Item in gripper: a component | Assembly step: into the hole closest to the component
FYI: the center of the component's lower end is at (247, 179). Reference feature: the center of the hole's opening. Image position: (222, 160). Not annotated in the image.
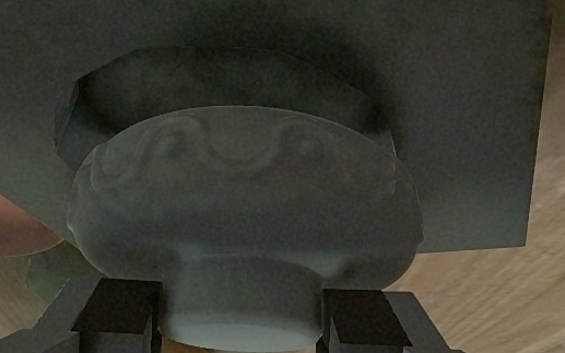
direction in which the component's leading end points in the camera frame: [0.05, -0.77, 0.64]
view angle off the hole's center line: 60°
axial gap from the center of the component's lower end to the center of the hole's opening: 3.2 mm
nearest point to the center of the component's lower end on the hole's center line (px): (221, 175)
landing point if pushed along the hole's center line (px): (248, 164)
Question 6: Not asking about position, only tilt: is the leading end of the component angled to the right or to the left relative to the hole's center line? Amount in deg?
1° left
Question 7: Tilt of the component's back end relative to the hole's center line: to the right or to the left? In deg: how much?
1° right
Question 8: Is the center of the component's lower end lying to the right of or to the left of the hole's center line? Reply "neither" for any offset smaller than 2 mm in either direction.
right
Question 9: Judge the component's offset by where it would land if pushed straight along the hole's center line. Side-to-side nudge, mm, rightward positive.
-5.0 mm
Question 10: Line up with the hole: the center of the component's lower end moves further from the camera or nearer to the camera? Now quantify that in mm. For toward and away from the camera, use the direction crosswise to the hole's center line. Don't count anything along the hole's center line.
0.5 mm nearer
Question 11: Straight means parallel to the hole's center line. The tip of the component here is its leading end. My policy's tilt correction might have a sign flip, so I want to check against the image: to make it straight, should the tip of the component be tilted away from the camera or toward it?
The tip should be tilted away from the camera.
